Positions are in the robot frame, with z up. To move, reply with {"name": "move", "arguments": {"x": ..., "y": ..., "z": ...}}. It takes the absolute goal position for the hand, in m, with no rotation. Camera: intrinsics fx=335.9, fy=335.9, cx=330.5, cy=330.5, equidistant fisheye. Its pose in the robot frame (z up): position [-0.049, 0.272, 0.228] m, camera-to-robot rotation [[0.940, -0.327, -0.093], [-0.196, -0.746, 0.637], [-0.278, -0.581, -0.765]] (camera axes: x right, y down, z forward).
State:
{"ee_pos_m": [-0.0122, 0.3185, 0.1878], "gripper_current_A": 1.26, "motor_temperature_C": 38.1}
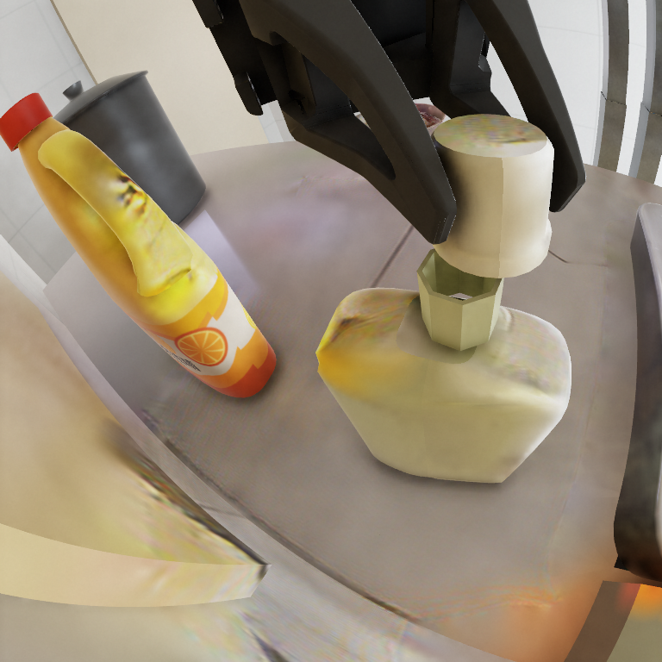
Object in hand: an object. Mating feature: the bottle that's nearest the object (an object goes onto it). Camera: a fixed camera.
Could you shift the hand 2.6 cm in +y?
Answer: {"name": "move", "arguments": {"x": -0.0122, "y": 0.3445, "z": 0.1878}}
